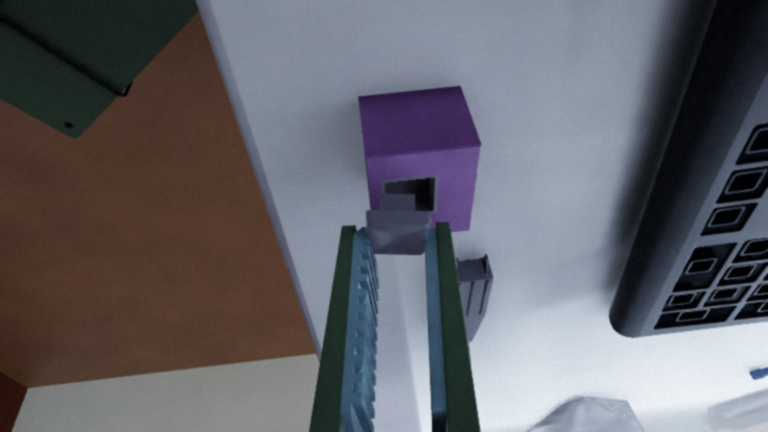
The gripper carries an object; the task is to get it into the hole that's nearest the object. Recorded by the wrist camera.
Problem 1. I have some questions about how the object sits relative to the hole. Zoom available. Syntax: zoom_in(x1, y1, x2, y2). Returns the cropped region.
zoom_in(310, 120, 460, 270)
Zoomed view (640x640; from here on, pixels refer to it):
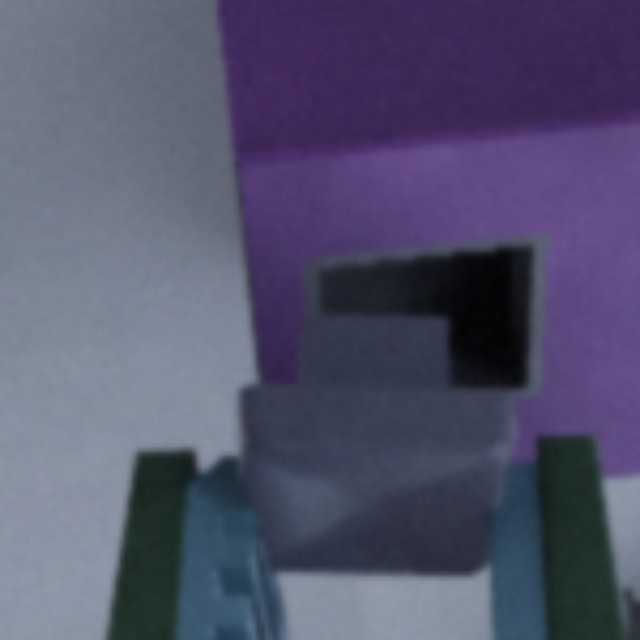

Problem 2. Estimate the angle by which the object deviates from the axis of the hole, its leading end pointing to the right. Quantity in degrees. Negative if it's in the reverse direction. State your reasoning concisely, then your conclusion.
Leading end at [371, 355]
10 mm back along its center line: [372, 497]
If it were straight, that would be at [392, 480]
The difference has a component of 22.7 px to the left
At about 16.99 px/mm, that's 22.7 / 16.99 = 1.3 mm
Its tail end leans asin(1.3 / 10) = 7° that way, so its leading end points to the right
Final answer: 7

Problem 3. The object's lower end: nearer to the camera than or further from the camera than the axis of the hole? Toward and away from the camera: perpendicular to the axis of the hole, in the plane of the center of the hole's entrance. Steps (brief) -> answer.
Leading end at [371, 355], hole at [427, 330]
Gap along the axis ≈ 5.5 mm
Pushed straight in, it lands at [361, 291]
Its miss has a component of 50.1 px nearer to the camera
Scale that way ≈ 10.59 px/mm
Offset = 50.1 / 10.59 = 4.7 mm
Final answer: nearer

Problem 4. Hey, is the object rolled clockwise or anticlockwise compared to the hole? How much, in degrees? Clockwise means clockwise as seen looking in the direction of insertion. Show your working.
Across its leading end, its midline runs from [300, 353] to [442, 356]
Matched to the hole, that would run from [300, 356] to [442, 354]
So it's rolled about 4° clockwise
Final answer: 4 deg clockwise

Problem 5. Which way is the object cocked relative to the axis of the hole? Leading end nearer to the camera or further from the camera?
nearer

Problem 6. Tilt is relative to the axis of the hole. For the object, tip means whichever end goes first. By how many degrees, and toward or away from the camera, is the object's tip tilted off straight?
9 degrees, toward the camera.

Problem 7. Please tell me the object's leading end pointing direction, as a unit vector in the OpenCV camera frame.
[0.01, -0.86, 0.52]

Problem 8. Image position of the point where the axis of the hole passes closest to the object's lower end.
[439, 393]
